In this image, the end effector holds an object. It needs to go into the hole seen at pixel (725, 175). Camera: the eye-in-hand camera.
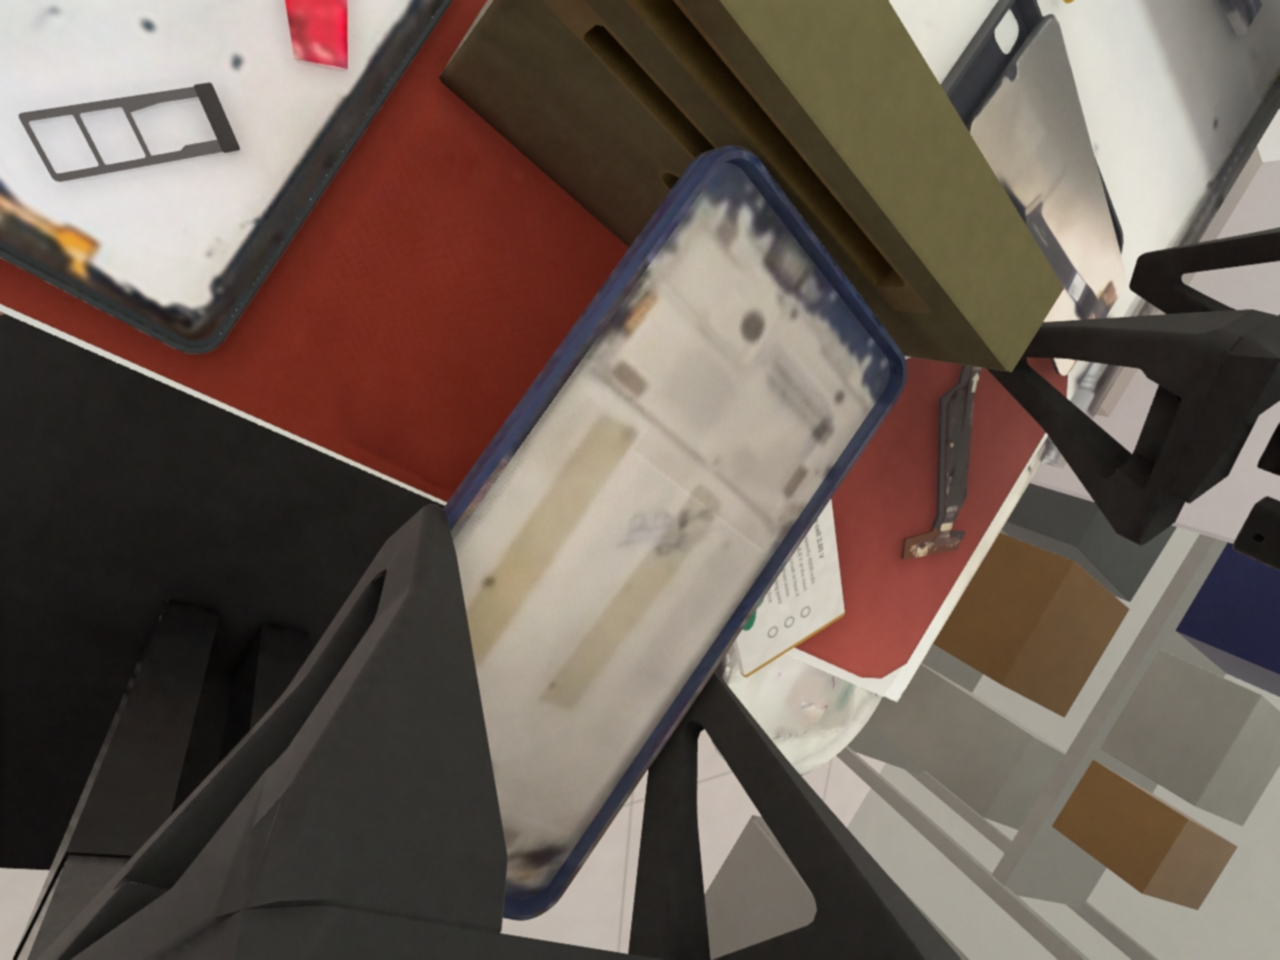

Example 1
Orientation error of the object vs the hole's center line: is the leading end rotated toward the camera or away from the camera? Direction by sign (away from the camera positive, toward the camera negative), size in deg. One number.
3
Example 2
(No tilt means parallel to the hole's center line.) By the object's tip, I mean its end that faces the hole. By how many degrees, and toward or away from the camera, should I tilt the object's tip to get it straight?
3 degrees, toward the camera.
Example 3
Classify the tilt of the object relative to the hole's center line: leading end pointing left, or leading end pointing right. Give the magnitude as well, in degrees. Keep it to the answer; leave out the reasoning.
Right, 3 degrees
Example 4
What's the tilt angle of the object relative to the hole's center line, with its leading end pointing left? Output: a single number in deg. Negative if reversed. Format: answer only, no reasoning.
-3
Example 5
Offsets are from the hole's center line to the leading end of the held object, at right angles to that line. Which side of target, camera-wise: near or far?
Far.
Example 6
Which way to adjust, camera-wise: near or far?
Near.
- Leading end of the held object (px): (829, 264)
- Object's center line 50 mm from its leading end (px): (701, 448)
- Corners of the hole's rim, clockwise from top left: (581, 37), (599, 21), (839, 285), (814, 284)
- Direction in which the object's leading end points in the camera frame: [0.57, -0.82, 0.06]
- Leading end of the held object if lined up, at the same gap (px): (716, 189)
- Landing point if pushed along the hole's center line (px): (838, 250)
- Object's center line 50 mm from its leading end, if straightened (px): (709, 455)
